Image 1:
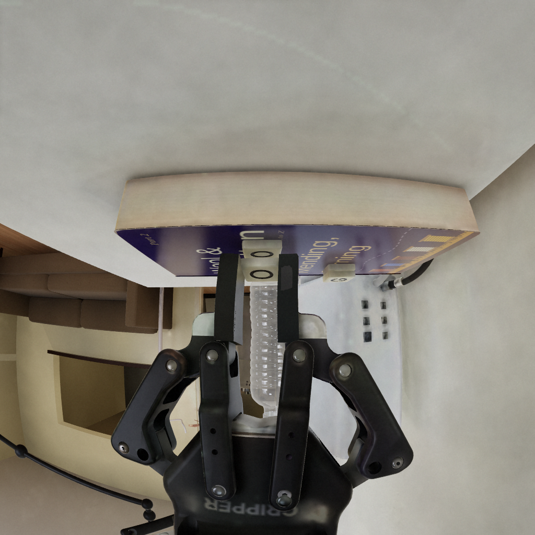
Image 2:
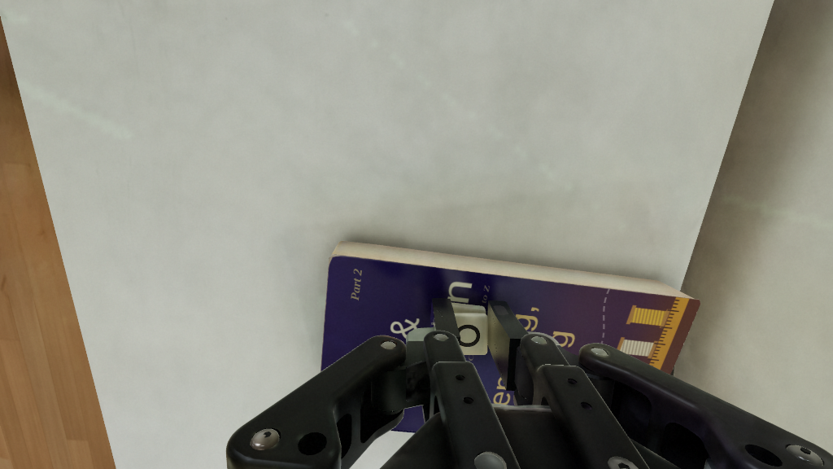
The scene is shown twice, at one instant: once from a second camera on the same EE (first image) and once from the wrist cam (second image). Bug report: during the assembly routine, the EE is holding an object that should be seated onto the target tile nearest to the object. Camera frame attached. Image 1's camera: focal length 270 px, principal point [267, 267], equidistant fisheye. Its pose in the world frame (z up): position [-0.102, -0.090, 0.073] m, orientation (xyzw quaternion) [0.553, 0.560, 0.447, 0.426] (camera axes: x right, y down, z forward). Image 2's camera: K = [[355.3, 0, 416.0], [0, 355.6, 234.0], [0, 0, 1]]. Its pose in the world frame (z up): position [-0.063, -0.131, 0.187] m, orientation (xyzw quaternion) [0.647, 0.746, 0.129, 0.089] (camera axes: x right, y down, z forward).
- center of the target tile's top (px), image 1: [262, 254]
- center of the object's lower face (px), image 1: [262, 266]
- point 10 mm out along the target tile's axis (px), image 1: [262, 273]
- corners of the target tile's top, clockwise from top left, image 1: [241, 248], [282, 248], [279, 259], [244, 259]
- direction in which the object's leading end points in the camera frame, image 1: [0.03, -0.90, 0.44]
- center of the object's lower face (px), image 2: [466, 332]
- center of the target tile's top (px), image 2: [464, 325]
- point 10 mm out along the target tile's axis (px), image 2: [467, 337]
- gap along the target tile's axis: 6.5 mm
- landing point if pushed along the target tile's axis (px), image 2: [464, 325]
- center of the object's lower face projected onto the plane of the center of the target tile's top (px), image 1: [261, 254]

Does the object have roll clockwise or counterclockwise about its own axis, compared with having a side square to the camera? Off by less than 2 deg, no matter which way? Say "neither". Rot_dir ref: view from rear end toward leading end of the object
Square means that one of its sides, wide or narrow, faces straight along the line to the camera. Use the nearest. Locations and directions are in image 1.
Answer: counterclockwise

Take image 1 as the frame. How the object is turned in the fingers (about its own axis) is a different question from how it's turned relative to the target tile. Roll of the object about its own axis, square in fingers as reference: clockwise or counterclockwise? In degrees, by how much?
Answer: 2.1 deg counterclockwise

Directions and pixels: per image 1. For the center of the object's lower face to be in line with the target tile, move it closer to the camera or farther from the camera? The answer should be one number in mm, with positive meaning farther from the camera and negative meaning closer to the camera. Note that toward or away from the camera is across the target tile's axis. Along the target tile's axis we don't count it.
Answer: 0.2

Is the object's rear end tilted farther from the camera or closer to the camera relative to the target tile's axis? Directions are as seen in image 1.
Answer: closer

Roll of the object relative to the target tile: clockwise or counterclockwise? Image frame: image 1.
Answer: counterclockwise

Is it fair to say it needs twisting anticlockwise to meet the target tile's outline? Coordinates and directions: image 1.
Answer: No

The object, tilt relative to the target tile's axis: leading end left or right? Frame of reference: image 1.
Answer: right

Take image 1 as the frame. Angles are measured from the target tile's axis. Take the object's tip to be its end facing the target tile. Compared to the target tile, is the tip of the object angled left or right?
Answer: Right.
